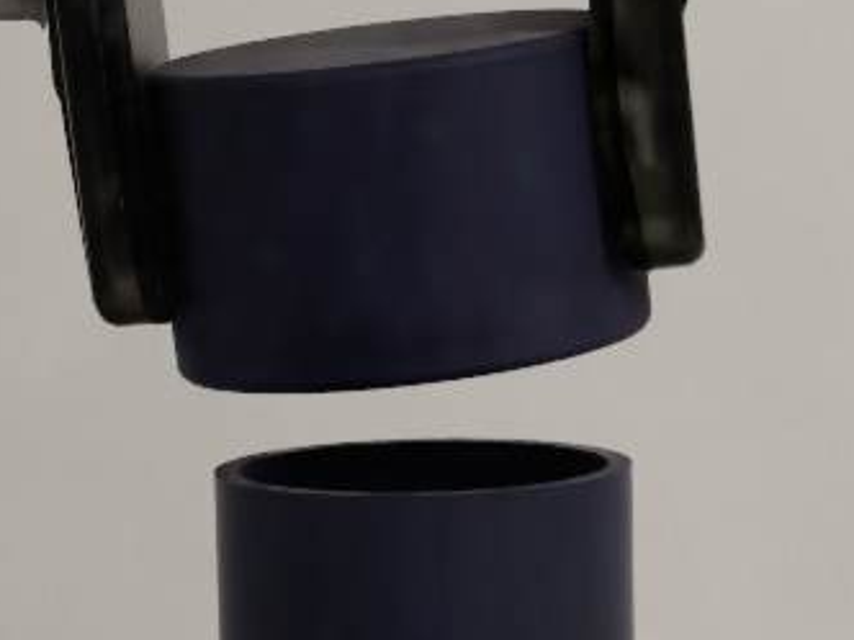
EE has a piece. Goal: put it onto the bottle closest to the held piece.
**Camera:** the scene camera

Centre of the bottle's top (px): (422, 465)
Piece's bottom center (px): (415, 350)
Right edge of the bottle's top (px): (634, 460)
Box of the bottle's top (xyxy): [211, 438, 634, 495]
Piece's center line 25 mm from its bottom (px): (382, 69)
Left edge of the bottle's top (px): (211, 470)
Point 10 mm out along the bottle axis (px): (420, 351)
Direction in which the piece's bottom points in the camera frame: [0.12, 0.97, 0.22]
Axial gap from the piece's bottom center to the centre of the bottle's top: 9.0 mm
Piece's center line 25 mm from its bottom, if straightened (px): (408, 66)
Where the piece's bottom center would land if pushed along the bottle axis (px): (417, 450)
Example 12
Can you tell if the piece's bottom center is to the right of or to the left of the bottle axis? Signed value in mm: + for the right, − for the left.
-0.4
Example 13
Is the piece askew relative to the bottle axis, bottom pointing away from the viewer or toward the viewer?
Away
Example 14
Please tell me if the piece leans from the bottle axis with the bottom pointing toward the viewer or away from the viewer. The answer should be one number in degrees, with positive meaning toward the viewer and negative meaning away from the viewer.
-2
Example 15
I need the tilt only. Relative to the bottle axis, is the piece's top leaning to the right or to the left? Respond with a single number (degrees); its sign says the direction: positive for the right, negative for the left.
-5
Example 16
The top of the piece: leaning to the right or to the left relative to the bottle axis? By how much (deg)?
Left, 5 deg
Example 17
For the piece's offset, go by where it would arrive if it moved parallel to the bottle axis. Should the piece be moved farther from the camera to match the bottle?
No
